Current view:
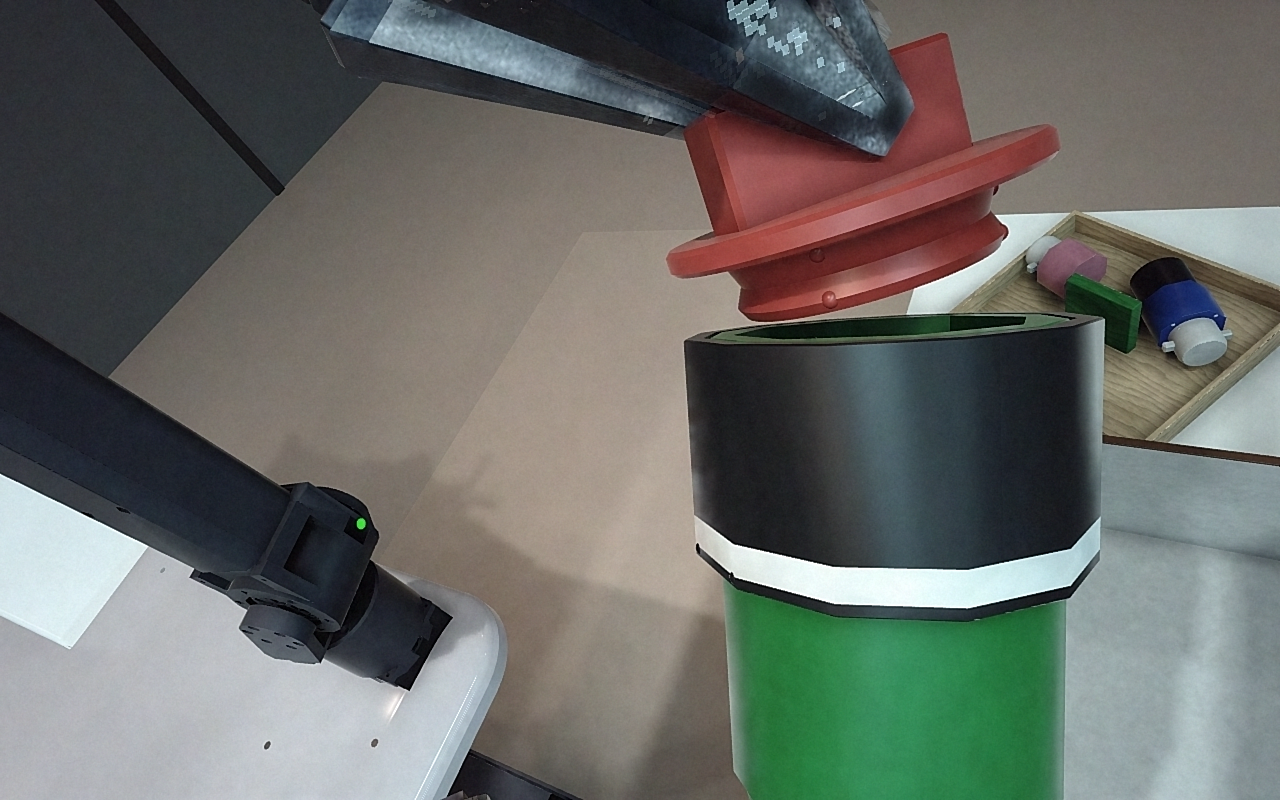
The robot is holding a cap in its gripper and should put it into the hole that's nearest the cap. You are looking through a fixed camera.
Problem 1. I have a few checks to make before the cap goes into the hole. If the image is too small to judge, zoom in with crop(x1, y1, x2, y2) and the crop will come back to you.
crop(570, 0, 1210, 640)
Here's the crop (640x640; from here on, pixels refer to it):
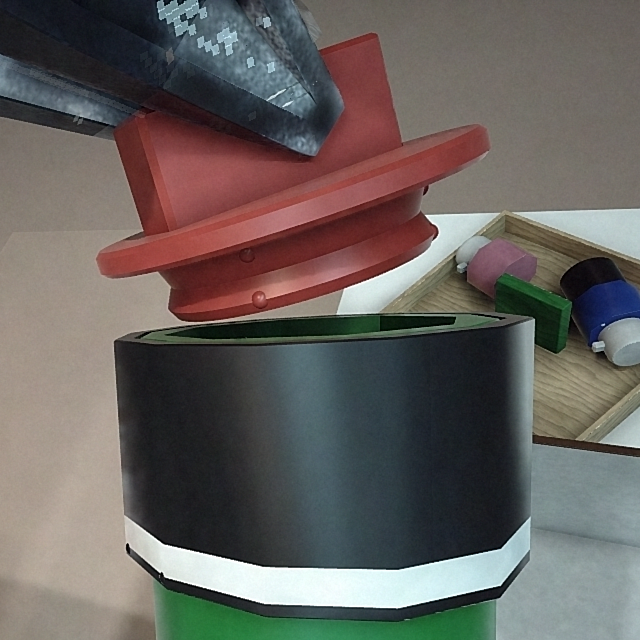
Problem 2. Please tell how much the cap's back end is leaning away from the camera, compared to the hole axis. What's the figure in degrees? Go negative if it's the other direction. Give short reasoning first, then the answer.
If it were straight, the cap would be seen about 90° from end-on
It's seen about 81° from end-on
Its back end leans 90 - 81 = 9° toward the camera, so its leading end points away from the camera
So: -9
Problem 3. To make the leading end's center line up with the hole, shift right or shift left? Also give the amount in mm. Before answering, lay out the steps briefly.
Leading end at [296, 278], hole at [307, 325]
Gap along the axis ≈ 7.6 mm
Pushed straight in, it lands at [297, 326]
Its miss has a component of 9.6 px left
Scale that way ≈ 6.57 px/mm
Offset = 9.6 / 6.57 = 1.5 mm
So: right, 1.5 mm
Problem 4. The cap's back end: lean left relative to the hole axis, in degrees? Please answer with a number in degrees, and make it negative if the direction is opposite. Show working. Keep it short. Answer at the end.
Leading end at [296, 278]
20 mm back along its center line: [262, 152]
If it were straight, that would be at [293, 147]
The difference has a component of 30.3 px left
At about 6.84 px/mm, that's 30.3 / 6.84 = 4.4 mm
Its back end leans asin(4.4 / 20) = 13° that way, so its leading end points right
So: 13
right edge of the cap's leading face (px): [439, 237]
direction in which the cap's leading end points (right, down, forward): [0.33, 0.92, 0.22]
